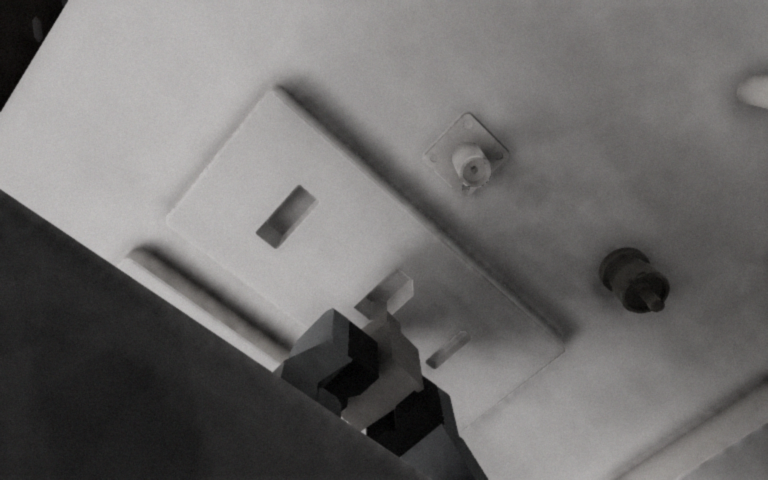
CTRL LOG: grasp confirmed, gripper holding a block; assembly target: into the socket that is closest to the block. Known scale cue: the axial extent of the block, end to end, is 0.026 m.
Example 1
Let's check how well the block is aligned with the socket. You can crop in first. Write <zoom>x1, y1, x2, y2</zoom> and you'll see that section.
<zoom>260, 230, 450, 420</zoom>
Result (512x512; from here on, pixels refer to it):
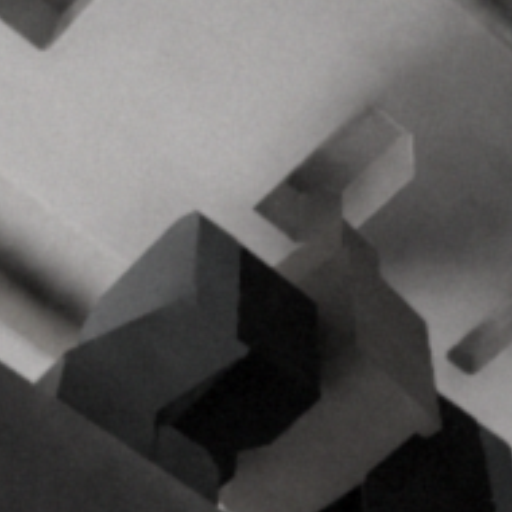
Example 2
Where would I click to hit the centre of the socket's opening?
(342, 182)
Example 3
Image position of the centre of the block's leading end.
(307, 283)
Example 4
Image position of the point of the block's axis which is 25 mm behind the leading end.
(310, 442)
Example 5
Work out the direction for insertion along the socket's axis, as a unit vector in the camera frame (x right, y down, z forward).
[0.00, -0.40, 0.91]
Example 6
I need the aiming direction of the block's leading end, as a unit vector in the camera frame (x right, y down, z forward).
[-0.03, -0.41, 0.91]
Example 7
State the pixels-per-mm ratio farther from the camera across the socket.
7.9
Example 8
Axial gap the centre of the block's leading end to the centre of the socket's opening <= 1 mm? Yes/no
No
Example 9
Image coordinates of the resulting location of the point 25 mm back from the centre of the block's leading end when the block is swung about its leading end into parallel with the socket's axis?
(301, 441)
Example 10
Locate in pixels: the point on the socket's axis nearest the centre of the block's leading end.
(342, 215)
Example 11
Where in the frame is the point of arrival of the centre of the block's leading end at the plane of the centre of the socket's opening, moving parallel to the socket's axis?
(308, 249)
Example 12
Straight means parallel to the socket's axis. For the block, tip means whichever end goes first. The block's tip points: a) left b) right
a
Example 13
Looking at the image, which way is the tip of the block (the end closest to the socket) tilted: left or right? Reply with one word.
left
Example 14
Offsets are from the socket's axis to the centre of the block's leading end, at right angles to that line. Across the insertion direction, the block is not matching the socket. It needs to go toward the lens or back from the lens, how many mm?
Toward the lens, 8.7 mm.
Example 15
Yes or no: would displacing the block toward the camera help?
Yes
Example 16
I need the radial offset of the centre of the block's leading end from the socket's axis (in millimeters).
9.4 mm
